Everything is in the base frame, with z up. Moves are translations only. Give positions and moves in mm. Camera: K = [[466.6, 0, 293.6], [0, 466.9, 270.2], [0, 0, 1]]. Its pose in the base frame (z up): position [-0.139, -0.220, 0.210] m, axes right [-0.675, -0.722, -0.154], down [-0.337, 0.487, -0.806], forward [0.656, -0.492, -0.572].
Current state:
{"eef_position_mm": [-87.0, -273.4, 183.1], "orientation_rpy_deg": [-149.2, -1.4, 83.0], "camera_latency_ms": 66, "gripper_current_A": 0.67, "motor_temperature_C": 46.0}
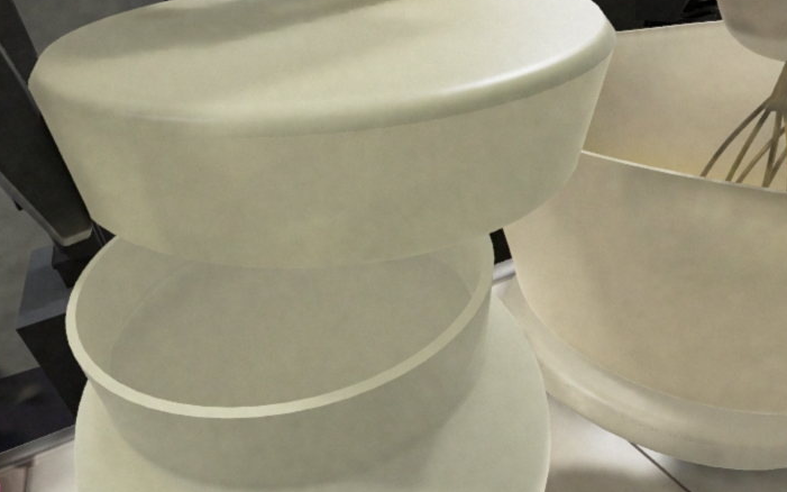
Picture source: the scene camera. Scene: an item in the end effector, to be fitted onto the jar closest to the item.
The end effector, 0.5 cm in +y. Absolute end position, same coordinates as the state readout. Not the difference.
[-87.0, -268.4, 183.1]
